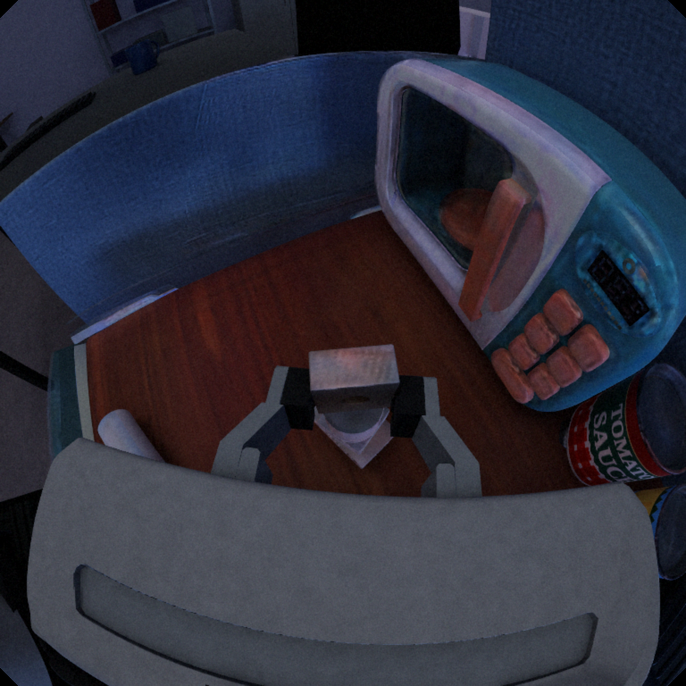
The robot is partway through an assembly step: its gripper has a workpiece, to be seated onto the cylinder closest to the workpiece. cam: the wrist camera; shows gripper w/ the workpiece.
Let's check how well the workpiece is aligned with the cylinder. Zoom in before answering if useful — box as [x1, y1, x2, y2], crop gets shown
[280, 340, 410, 470]
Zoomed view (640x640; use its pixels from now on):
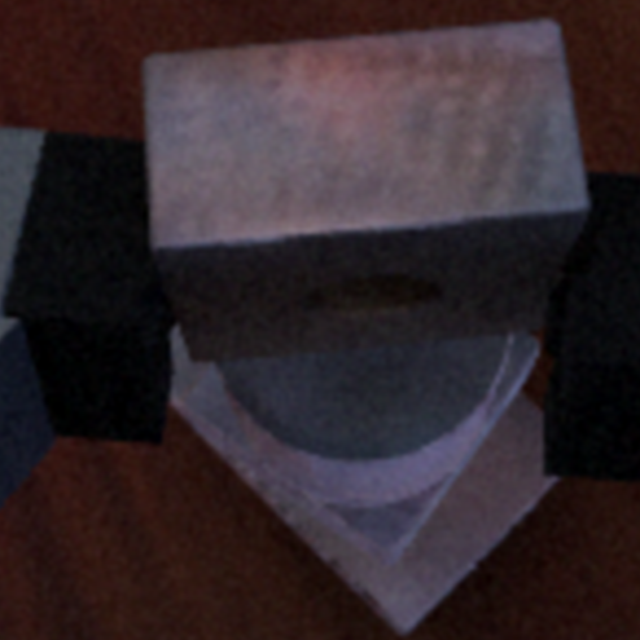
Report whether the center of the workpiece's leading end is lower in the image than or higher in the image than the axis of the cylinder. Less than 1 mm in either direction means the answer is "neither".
neither
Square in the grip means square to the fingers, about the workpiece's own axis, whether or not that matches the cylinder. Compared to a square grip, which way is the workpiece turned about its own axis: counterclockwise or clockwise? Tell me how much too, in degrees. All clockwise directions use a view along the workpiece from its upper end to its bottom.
10° counterclockwise
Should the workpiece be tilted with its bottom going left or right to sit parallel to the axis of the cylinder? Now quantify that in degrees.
1° right
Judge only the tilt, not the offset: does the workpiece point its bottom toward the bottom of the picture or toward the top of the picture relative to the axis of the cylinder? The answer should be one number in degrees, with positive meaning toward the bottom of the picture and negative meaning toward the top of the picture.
2
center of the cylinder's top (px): (359, 311)
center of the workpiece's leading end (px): (359, 267)
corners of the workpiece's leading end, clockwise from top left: (179, 201), (520, 170), (544, 332), (189, 365)
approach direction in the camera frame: [0.03, 0.42, 0.91]
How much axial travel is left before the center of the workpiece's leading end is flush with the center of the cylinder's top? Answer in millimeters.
Unclear from nearly end-on: probably 7 to 23 mm. A look from the side would settle it.
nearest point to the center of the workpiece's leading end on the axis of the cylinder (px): (359, 261)
